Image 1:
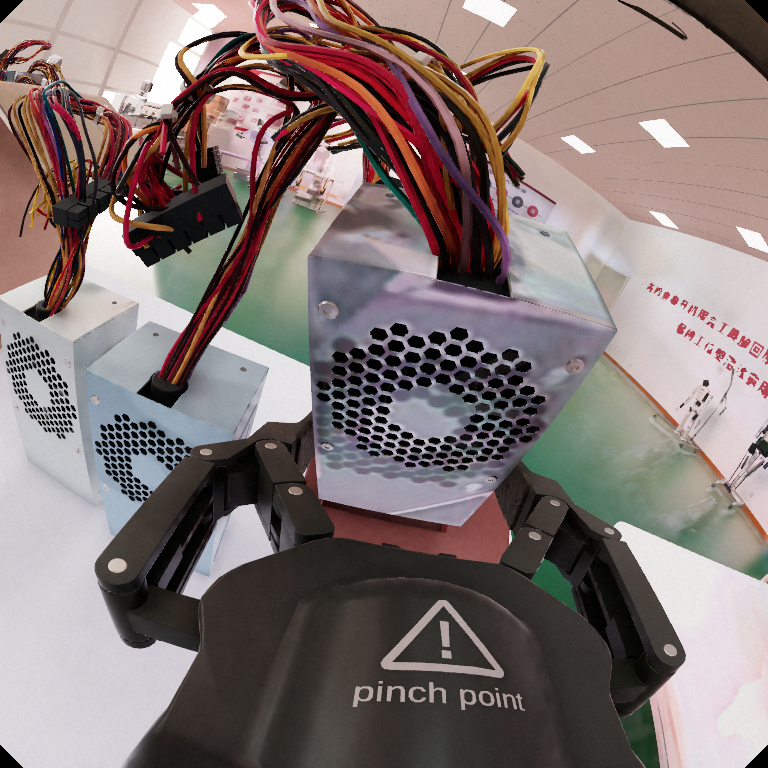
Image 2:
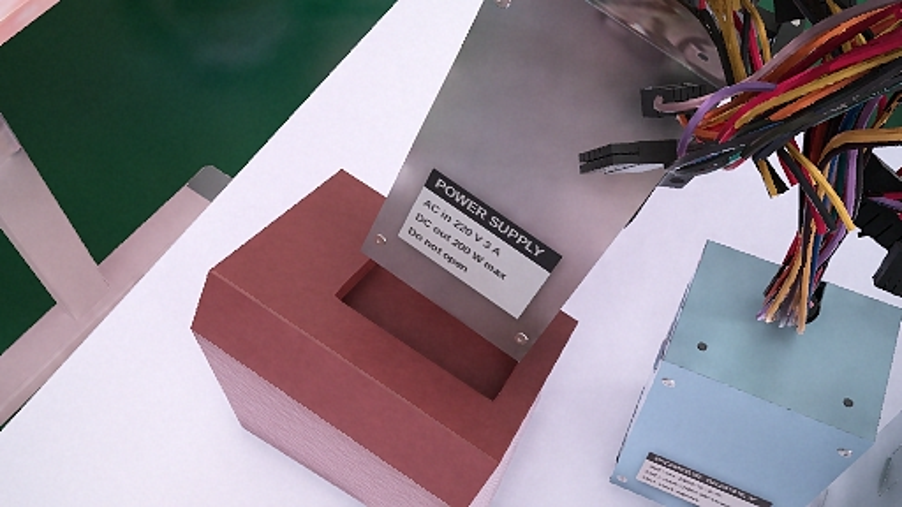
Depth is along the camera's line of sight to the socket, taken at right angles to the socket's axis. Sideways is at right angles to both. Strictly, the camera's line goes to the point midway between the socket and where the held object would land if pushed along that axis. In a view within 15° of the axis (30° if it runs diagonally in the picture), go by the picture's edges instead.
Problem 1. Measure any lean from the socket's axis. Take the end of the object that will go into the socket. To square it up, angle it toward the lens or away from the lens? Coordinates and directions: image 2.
Toward the lens
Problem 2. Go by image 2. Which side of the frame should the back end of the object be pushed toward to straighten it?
Left
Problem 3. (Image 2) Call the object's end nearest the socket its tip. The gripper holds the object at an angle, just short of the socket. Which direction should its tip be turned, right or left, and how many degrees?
Right, 2.2 degrees
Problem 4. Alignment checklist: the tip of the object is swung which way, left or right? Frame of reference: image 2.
left
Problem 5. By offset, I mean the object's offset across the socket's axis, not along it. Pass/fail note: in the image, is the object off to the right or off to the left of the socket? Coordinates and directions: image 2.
Off to the right
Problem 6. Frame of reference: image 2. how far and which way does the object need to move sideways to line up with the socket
1.0 mm left
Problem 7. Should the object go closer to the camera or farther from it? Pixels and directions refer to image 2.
Closer
